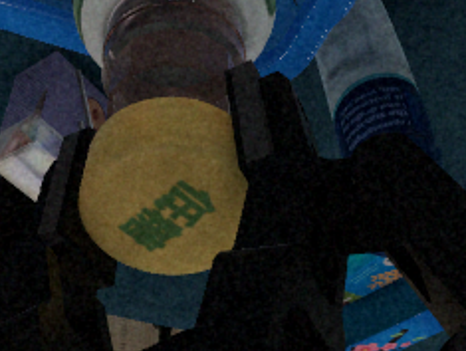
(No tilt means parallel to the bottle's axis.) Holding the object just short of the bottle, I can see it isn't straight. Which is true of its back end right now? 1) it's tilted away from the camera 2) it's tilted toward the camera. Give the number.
2
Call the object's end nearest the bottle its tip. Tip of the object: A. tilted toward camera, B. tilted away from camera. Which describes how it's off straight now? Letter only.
B
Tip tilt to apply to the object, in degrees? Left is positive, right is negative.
+2°
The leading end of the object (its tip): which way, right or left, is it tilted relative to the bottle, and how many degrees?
Right, 2°
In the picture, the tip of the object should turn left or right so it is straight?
left
